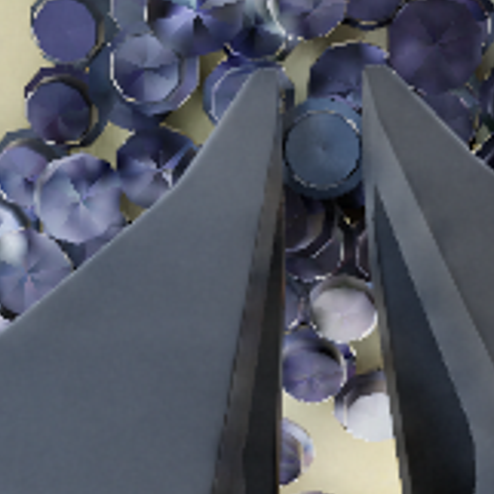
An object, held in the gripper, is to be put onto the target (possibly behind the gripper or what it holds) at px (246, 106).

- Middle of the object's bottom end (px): [321, 148]
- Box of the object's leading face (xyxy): [270, 98, 371, 197]
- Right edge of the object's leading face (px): [371, 157]
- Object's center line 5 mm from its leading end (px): [322, 149]
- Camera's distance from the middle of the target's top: 13.0 cm
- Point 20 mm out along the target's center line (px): [230, 147]
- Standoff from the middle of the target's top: 6.2 mm
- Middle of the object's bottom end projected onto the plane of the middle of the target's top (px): [321, 135]
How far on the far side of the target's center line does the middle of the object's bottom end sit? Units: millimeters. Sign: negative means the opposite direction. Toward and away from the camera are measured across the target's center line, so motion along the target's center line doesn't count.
1.9
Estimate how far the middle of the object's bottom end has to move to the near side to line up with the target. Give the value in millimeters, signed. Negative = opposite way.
1.9
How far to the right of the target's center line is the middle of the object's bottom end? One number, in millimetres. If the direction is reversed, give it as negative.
10.7
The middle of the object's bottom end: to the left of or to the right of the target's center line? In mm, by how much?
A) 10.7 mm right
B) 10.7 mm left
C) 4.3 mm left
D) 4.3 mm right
A
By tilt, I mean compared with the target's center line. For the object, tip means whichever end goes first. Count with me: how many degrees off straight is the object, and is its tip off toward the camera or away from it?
16 degrees, away from the camera.
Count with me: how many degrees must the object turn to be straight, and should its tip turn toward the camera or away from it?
16 degrees, toward the camera.
